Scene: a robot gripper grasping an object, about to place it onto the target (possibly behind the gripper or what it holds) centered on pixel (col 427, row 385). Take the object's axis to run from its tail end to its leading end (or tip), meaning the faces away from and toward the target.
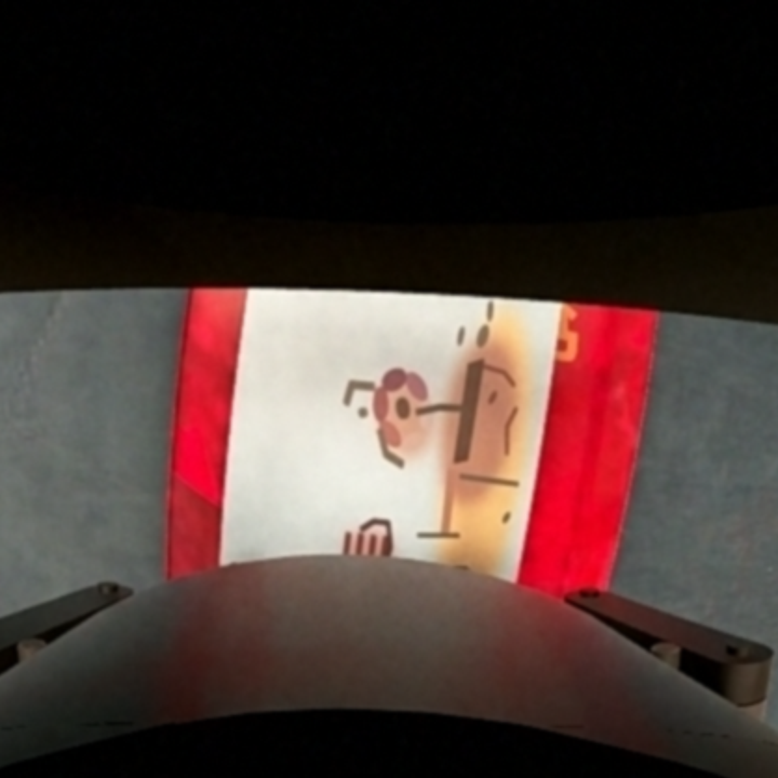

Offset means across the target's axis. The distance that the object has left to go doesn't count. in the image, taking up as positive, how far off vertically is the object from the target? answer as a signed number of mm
-10.2 mm
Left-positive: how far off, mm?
11.9 mm
